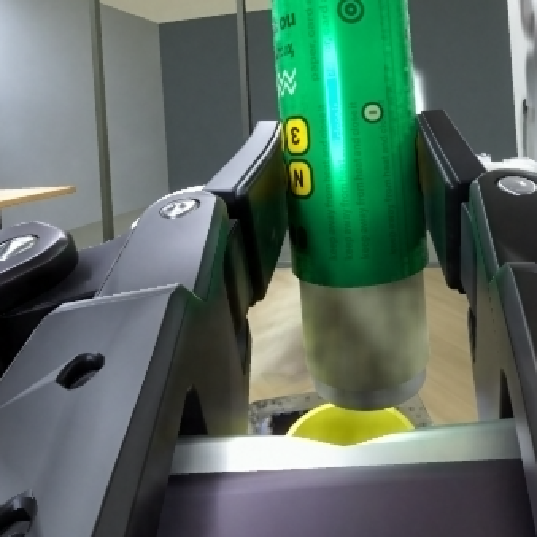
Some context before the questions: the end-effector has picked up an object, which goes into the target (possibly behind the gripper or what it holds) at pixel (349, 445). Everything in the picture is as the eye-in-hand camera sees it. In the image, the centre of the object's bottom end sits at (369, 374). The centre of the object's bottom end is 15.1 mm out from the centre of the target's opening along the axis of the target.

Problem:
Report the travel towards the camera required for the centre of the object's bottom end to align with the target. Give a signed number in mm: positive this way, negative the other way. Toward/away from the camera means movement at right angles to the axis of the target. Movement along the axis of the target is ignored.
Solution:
-0.1
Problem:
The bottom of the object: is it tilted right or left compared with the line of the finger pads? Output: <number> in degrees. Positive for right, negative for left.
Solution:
0
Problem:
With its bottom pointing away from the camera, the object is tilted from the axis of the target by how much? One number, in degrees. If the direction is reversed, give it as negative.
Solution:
0
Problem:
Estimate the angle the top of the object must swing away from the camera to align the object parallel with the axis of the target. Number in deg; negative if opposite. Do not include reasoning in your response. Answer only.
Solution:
0
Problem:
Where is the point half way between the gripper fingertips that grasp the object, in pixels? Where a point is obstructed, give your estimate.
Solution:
(353, 156)
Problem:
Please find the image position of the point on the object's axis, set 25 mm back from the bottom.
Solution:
(359, 260)
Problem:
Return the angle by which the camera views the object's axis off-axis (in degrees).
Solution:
59
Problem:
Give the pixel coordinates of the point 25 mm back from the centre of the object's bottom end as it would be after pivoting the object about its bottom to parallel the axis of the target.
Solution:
(361, 260)
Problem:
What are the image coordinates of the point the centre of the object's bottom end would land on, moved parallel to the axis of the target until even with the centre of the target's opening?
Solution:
(373, 444)
